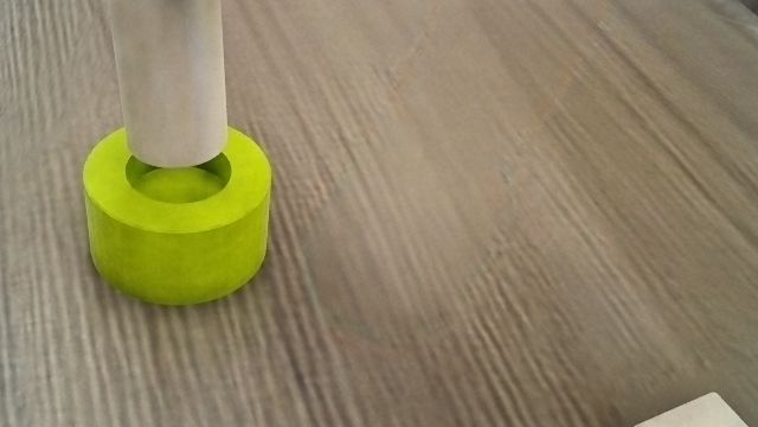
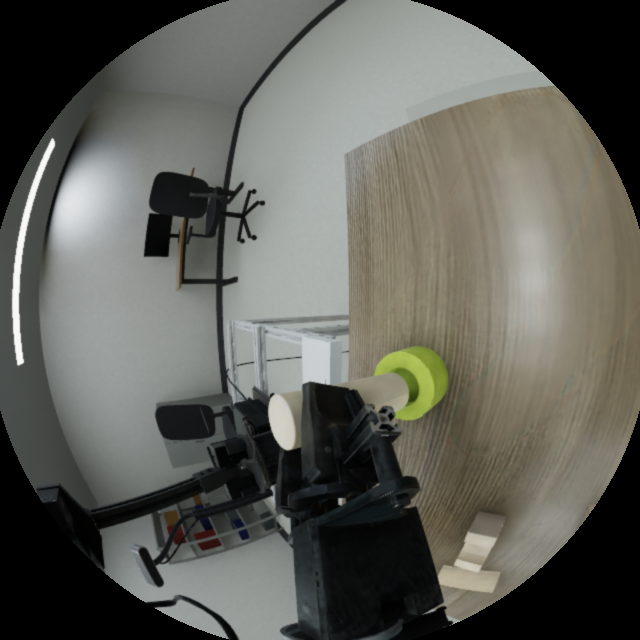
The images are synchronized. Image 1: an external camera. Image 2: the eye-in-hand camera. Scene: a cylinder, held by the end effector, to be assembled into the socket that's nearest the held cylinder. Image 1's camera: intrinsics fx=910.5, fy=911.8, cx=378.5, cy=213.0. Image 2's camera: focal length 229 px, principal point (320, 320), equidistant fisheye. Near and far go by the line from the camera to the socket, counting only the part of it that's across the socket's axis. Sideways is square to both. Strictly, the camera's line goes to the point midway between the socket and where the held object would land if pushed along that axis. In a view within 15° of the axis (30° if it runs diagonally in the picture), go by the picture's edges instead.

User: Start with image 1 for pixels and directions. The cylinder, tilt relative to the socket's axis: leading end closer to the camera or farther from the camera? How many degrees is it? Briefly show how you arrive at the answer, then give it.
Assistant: If it were straight, the cylinder would be seen about 53° from end-on
It's seen about 56° from end-on
Its back end leans 56 - 53 = 3° farther from the camera, so its leading end points closer to the camera
So: 3° closer
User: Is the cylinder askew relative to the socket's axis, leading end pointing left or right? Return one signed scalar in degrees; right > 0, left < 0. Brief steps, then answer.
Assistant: Leading end at (178, 140)
30 mm back along its center line: (169, 49)
If it were straight, that would be at (176, 53)
The difference has a component of 7.2 px left
At about 3.73 px/mm, that's 7.2 / 3.73 = 1.9 mm
Its back end leans asin(1.9 / 30) = 4° that way, so its leading end points right
So: 4
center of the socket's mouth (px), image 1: (179, 169)
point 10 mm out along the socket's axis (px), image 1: (178, 143)
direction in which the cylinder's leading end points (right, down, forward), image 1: [-0.06, 0.79, 0.62]
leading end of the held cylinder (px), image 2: (392, 391)
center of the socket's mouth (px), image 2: (401, 387)
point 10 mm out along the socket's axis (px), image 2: (394, 391)
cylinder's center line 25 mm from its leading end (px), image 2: (370, 399)
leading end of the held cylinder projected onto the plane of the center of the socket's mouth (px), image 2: (400, 387)
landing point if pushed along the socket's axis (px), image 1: (178, 170)
